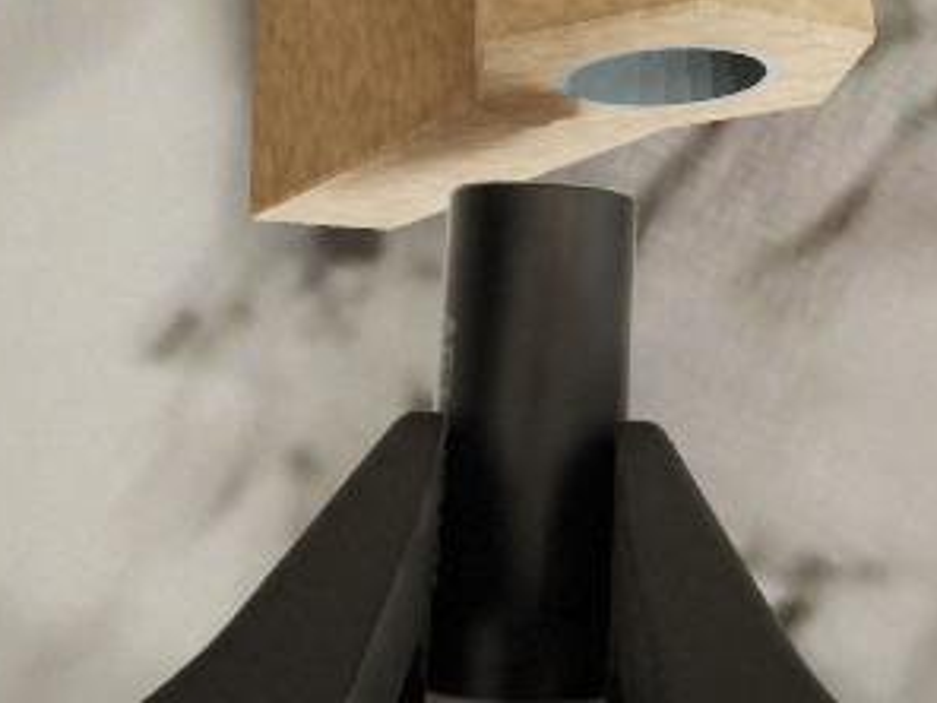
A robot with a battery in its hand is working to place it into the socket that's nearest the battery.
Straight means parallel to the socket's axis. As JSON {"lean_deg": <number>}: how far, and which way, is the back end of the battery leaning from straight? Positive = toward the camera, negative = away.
{"lean_deg": -5}
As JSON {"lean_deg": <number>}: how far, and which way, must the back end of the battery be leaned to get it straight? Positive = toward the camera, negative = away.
{"lean_deg": 5}
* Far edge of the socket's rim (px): [663, 106]
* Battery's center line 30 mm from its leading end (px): [520, 628]
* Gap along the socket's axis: 0.8 cm
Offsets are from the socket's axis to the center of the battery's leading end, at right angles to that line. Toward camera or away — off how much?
2 mm away from the camera.
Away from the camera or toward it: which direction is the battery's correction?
Toward the camera.
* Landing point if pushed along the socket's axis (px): [540, 91]
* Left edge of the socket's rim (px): [564, 84]
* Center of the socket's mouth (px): [666, 79]
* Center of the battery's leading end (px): [543, 191]
